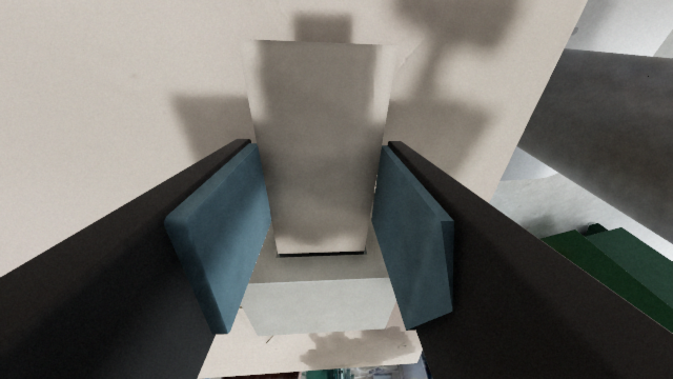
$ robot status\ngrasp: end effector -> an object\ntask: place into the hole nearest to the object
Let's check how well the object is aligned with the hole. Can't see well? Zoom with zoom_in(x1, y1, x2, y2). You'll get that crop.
zoom_in(140, 0, 490, 350)
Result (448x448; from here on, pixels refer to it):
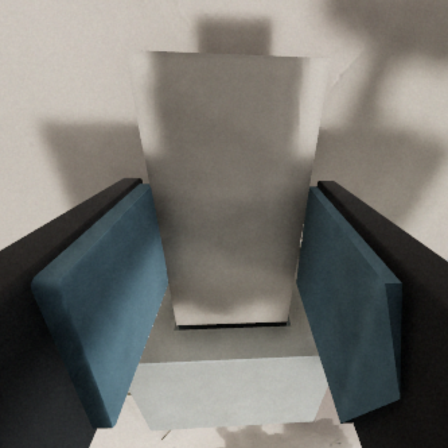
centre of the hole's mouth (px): (233, 321)
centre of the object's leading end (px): (232, 320)
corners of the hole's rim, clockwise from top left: (176, 316), (288, 313), (290, 325), (173, 330)
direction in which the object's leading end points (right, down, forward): [-0.03, 0.82, 0.57]
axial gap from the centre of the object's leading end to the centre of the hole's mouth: 3.0 mm
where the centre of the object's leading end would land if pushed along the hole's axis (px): (232, 326)

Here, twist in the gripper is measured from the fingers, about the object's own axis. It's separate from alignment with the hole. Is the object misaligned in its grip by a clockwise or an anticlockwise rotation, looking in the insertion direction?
Anticlockwise

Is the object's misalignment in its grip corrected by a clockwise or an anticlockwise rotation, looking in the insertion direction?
Clockwise

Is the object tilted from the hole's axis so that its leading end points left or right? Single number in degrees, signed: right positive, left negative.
-1

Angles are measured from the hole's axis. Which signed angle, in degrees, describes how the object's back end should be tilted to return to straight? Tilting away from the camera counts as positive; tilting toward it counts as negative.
-3°

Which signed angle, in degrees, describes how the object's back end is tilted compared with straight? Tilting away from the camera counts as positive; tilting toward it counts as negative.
+3°

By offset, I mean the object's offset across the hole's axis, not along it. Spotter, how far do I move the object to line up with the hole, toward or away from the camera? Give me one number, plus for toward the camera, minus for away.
-1.9 mm
